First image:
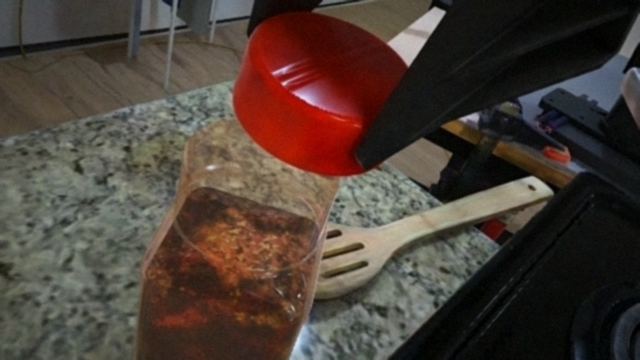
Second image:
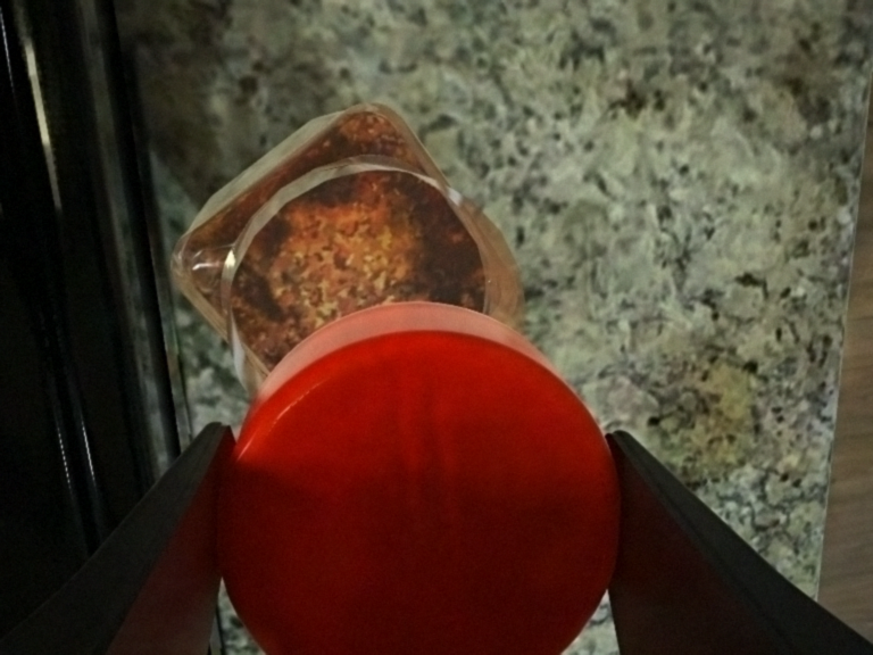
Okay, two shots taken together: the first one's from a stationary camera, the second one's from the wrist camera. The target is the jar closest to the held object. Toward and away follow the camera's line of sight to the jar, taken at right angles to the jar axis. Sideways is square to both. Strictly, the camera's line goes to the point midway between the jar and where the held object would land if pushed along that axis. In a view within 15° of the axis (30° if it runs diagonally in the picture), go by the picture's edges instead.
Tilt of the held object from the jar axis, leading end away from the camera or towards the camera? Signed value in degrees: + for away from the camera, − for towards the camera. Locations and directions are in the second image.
7

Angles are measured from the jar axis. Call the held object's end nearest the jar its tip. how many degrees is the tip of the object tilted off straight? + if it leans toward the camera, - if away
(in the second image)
-7°

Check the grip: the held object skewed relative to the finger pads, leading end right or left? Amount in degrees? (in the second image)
left, 1°

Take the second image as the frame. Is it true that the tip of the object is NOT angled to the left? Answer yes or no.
yes

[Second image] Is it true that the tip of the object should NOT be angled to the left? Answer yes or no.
no

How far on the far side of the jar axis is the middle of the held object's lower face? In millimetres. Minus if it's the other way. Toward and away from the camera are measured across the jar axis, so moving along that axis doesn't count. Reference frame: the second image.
21.6

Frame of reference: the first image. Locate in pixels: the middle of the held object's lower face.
(315, 113)

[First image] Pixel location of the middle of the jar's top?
(264, 162)

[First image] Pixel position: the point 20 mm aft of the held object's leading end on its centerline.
(335, 66)

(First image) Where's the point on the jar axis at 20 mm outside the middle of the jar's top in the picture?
(278, 110)

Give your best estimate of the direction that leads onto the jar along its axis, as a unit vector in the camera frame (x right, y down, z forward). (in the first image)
[-0.27, 0.75, 0.60]

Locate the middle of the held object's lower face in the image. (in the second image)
(414, 474)

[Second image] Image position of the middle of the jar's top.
(383, 324)

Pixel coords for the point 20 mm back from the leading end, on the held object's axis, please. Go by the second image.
(424, 530)

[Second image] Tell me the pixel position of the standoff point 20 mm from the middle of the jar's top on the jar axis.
(405, 358)

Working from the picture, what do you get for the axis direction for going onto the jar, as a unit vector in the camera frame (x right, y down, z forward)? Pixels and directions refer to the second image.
[-0.23, -0.25, 0.94]

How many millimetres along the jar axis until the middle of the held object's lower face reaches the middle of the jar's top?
11.3 mm

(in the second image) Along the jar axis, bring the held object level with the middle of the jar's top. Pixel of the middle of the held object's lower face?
(401, 446)

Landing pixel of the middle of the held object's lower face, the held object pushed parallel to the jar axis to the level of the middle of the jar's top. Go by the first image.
(307, 140)
